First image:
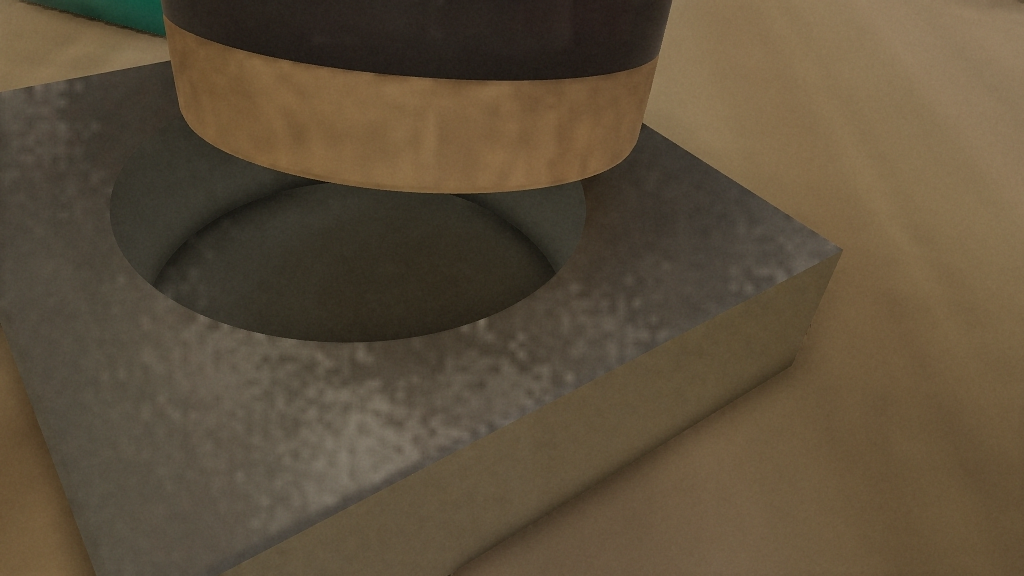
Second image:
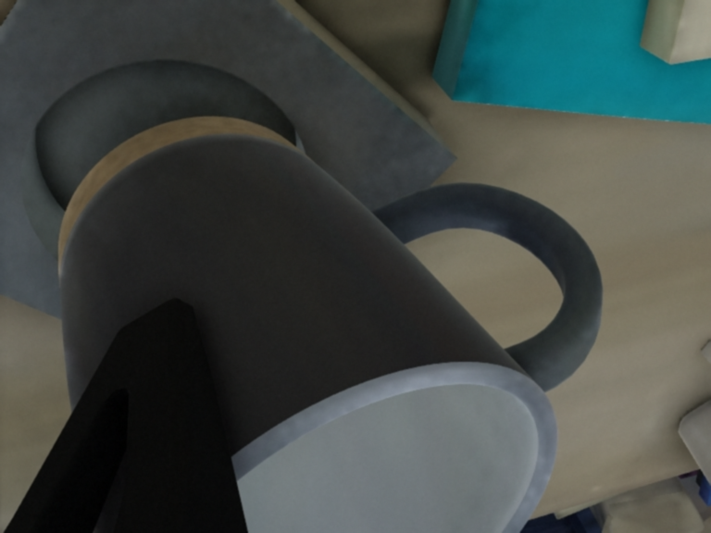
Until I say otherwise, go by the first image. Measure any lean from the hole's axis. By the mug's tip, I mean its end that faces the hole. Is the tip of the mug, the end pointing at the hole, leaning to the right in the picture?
No

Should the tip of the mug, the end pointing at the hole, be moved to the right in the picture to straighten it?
Yes

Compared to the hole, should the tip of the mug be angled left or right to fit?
Right.

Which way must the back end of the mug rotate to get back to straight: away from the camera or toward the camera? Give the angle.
Toward the camera, 12°

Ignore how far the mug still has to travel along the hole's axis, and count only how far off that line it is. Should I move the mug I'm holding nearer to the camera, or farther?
I should move it nearer.

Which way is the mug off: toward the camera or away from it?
Away from the camera, 3 mm.

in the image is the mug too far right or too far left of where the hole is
too far right

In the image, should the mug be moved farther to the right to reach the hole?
No

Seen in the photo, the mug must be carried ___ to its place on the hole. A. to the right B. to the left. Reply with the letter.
B
